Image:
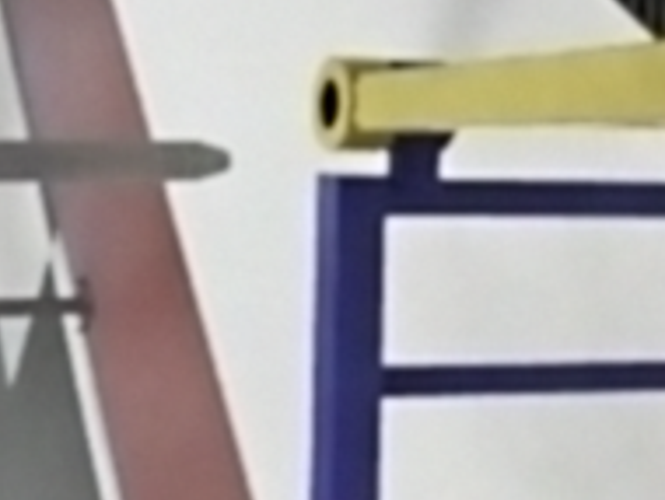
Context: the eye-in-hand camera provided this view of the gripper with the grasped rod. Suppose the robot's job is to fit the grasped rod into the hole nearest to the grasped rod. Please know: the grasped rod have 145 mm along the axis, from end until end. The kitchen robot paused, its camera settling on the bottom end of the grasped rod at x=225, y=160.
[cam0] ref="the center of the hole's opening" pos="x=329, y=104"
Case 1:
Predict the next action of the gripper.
Swing the grasped rod's rear end 12° away from the camera, pivoting on its leading end. Move the grasped rod 8.5 mm up in the image. Then guide it straight in.

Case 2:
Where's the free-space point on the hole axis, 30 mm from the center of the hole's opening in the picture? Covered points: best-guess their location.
x=133, y=99

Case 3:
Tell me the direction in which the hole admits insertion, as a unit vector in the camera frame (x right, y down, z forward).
[0.97, 0.01, 0.25]

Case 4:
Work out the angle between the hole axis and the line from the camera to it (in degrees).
66°

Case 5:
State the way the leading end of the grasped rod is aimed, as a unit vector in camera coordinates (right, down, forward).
[0.90, -0.01, 0.44]

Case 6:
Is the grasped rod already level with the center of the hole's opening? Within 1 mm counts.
no

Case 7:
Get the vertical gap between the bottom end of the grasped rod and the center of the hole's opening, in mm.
15.9 mm

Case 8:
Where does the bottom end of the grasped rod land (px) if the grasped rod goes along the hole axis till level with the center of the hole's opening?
x=327, y=162

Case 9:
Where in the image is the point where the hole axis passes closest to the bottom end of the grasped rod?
x=226, y=101

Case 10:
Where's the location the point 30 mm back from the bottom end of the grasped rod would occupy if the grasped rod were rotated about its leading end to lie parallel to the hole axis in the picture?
x=24, y=157
